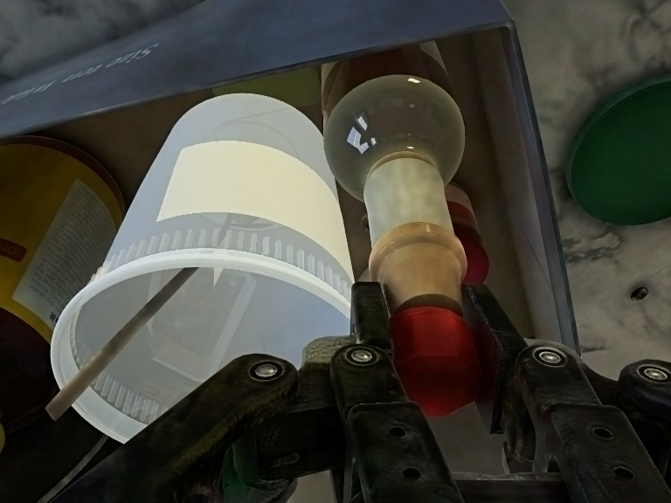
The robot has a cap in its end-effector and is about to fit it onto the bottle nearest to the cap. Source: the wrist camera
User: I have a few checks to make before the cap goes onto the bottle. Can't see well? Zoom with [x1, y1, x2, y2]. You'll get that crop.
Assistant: [350, 260, 510, 420]
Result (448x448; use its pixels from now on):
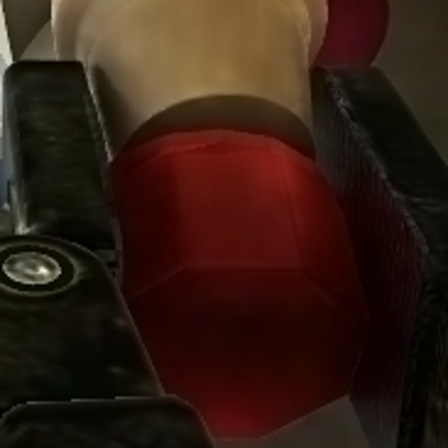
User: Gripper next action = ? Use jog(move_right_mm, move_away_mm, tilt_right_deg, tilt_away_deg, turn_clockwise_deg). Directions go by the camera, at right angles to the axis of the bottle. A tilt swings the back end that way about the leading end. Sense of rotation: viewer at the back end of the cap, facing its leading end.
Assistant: jog(2.1, -4.8, 1, -1, 0)
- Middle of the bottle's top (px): [216, 166]
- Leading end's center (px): [202, 222]
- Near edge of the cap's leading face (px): [184, 130]
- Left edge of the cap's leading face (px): [69, 243]
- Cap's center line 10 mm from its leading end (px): [216, 311]
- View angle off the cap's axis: 49°
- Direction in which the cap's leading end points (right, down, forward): [-0.02, -0.65, 0.76]
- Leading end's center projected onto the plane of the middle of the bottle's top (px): [199, 207]
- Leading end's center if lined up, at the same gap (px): [219, 182]
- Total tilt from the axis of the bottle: 1°
